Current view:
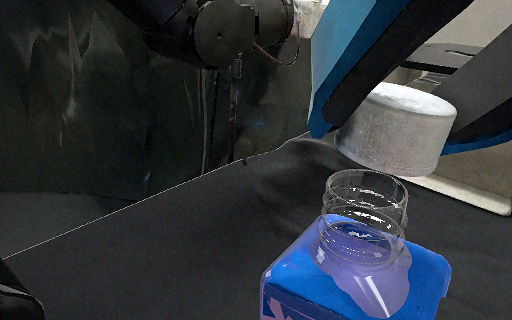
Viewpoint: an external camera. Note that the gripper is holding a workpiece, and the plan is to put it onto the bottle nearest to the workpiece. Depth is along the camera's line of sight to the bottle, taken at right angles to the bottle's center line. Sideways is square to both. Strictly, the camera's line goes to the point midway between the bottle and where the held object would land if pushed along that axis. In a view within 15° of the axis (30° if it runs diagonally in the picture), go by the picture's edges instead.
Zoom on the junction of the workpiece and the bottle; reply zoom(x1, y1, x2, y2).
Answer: zoom(310, 60, 490, 240)
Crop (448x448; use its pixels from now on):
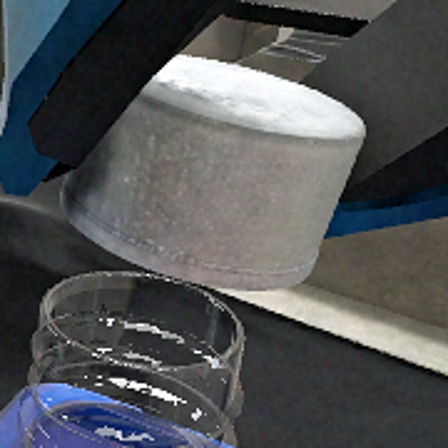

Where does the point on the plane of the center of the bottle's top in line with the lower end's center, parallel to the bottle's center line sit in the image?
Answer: x=163, y=312

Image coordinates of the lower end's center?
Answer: x=181, y=226

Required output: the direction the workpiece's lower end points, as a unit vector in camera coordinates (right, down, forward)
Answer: [-0.14, 0.87, 0.48]

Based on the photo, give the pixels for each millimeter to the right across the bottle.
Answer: 6.1

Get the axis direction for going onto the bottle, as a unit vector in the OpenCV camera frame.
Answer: [-0.01, 0.89, 0.46]

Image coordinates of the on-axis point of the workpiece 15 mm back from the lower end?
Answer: x=211, y=141

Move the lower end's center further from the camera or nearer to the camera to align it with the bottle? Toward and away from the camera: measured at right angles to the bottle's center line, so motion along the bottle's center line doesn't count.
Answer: Nearer

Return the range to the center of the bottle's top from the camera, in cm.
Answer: 15.3 cm

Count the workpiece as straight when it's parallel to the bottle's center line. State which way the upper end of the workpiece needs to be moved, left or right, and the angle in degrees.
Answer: Left, 7 degrees

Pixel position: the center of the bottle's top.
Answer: x=140, y=314
